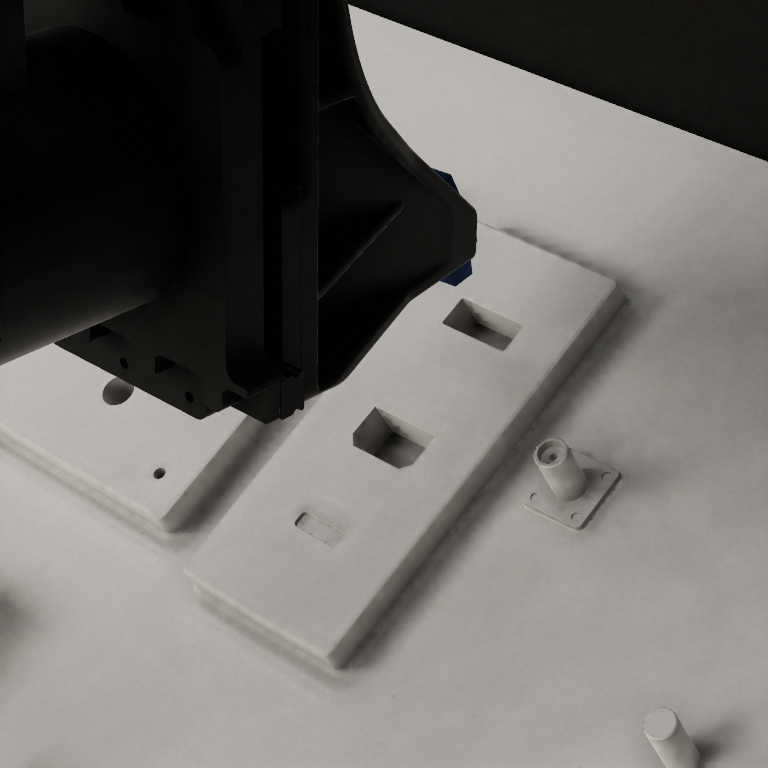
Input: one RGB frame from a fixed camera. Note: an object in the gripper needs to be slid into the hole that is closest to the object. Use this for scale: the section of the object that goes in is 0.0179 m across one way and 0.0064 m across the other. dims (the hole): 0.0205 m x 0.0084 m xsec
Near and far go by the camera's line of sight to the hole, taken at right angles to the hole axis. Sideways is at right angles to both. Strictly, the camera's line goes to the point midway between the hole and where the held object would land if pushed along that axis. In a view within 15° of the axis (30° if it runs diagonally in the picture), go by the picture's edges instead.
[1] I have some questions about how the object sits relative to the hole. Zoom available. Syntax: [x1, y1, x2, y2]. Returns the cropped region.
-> [350, 180, 580, 410]
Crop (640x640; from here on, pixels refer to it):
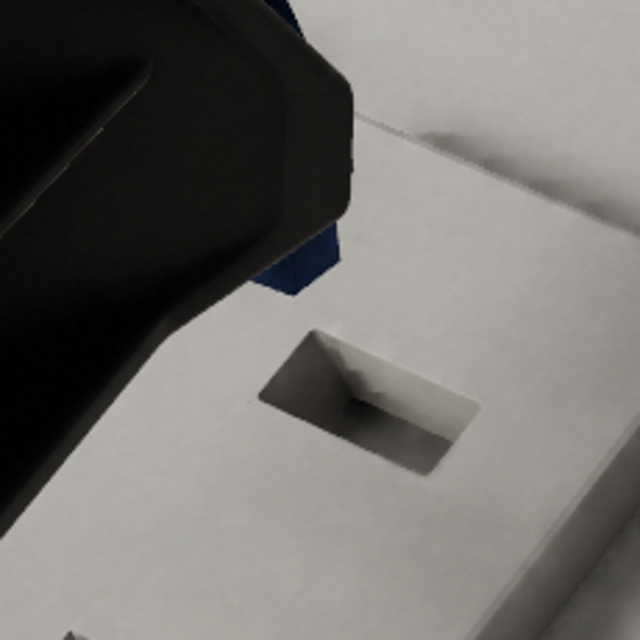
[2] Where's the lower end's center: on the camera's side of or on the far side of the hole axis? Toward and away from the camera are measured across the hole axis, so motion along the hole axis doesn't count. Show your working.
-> Lower end at (237, 249), hole at (368, 400)
Gap along the axis ≈ 30.2 mm
Pushed straight in, it lands at (355, 451)
Its miss has a component of 37.7 px towards the camera
Scale that way ≈ 8.58 px/mm
Offset = 37.7 / 8.58 = 4.4 mm
Final answer: camera's side
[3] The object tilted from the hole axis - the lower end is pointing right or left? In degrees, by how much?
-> 18° left
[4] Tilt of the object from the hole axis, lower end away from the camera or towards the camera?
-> towards
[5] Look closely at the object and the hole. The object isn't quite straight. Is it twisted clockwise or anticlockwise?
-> anticlockwise
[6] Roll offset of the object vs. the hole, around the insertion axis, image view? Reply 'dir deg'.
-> ccw 4
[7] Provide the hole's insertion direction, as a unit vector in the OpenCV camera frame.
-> [0.36, 0.55, 0.75]
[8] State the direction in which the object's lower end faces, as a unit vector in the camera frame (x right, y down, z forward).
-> [0.13, 0.80, 0.59]
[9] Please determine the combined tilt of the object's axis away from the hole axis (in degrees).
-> 21
